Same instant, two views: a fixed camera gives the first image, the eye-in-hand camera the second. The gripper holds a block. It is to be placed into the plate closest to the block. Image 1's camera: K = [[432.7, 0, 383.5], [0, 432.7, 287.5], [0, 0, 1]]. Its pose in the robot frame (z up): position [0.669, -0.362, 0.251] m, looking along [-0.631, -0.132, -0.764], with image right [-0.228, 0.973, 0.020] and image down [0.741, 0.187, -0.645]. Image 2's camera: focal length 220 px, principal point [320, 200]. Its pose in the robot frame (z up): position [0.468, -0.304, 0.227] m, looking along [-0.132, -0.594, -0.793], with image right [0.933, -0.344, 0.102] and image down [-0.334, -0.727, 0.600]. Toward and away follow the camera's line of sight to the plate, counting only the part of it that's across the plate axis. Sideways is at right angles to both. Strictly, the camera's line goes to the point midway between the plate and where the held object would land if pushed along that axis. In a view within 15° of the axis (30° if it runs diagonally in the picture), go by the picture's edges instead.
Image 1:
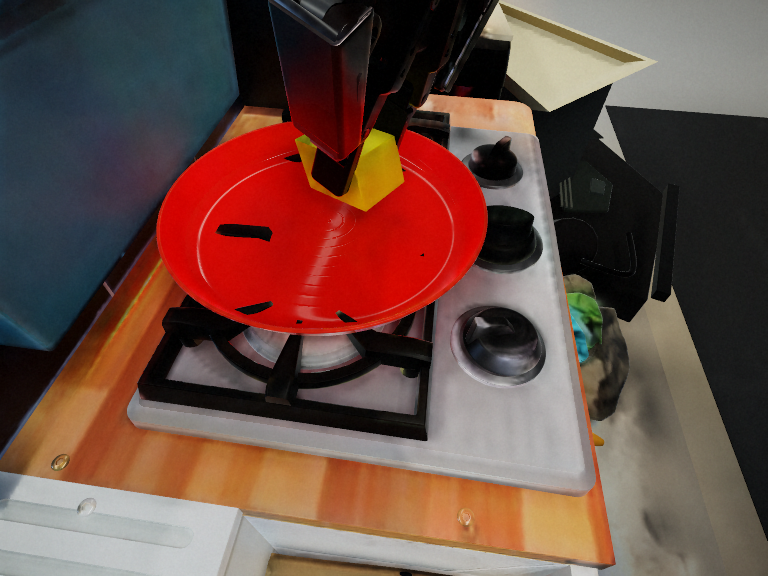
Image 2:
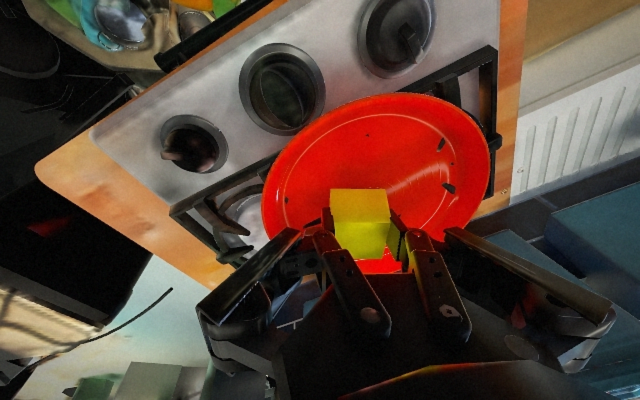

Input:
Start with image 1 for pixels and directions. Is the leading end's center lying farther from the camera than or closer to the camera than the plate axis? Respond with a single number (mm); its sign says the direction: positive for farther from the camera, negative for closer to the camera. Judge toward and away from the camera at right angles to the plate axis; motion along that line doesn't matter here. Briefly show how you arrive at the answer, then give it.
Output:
Image 1: leading end at [358, 184], plate at [326, 199]
Image 2: leading end at [355, 209], plate at [375, 213]
Let g be the gap along the axis, d the offset away from image 1's camera, and s the offset to the right in image 1
s ≈ 18.7 mm
In image 1 it looks 7.2 mm out along the axis: 0.79 g + 0.62 d - 0.03 s = 7.2
In image 2 it looks -12.6 mm across the axis (right is positive): -0.98 d - 0.22 s = -12.6
Solving: g = 3.0 mm, d = 8.7 mm
So: 8.7
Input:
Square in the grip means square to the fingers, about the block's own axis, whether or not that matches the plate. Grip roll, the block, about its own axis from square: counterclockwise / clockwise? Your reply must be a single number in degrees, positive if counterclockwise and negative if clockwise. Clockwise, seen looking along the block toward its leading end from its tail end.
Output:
-1
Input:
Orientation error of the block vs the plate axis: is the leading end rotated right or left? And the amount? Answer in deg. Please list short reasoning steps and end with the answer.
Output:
Leading end at [358, 184]
10 mm back along its center line: [358, 169]
If it were straight, that would be at [357, 170]
The difference has a component of 0.9 px right
At about 1.77 px/mm, that's 0.9 / 1.77 = 0.5 mm
Its tail end leans asin(0.5 / 10) = 3° that way, so its leading end points left
So: left, 3 deg
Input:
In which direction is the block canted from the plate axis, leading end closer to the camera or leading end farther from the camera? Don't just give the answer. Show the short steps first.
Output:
If it were straight, the block would be seen about 54° from end-on
It's seen about 59° from end-on
Its tail end leans 59 - 54 = 5° farther from the camera, so its leading end points closer to the camera
So: closer
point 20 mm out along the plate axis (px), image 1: [323, 169]
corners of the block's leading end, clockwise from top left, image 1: [309, 187], [351, 160], [404, 181], [365, 212]
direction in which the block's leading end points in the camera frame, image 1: [-0.06, 0.71, 0.70]
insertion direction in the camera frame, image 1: [-0.02, 0.64, 0.76]
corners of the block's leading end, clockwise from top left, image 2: [330, 188], [385, 188], [376, 227], [328, 226]
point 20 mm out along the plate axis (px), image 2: [383, 231]
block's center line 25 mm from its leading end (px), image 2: [359, 232]
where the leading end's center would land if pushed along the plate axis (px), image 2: [354, 206]
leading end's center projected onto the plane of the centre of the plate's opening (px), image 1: [358, 188]
